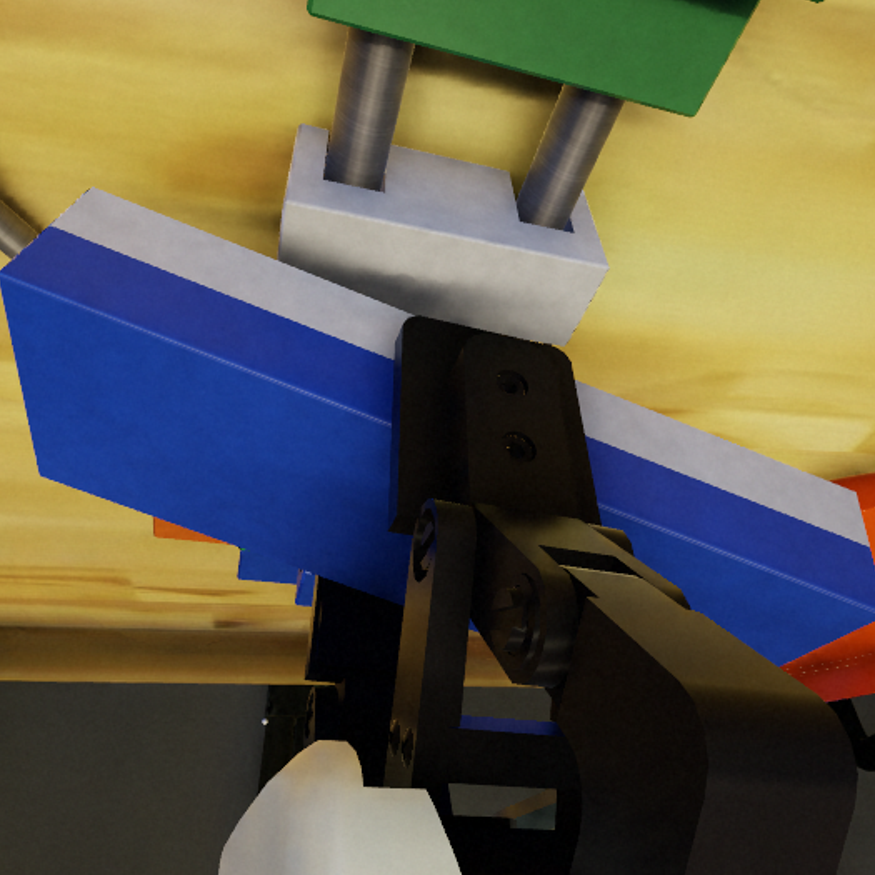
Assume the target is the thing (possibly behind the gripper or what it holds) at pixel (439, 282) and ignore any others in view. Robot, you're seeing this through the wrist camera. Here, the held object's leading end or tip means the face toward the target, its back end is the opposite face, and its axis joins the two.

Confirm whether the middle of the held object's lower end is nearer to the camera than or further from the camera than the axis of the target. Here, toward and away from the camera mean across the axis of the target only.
Further
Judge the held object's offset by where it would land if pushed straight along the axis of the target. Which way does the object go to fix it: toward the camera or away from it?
Toward the camera, 14.5 mm.
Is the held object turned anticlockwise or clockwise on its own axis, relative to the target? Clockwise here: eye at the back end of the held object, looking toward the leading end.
Clockwise
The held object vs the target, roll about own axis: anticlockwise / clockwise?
Clockwise
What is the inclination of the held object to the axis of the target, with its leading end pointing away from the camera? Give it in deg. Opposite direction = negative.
+3
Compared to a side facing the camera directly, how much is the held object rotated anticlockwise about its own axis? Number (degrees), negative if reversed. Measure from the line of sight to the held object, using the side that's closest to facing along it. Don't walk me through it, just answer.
-10
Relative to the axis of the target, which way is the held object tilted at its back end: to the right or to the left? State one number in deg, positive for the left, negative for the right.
+14
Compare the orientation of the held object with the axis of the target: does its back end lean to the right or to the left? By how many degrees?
Left, 14°
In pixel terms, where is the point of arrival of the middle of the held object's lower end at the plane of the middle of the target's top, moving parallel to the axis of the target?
(439, 327)
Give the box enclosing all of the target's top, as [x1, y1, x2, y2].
[271, 202, 611, 347]
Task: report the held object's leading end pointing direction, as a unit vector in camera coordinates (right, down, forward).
[0.21, -0.71, 0.67]
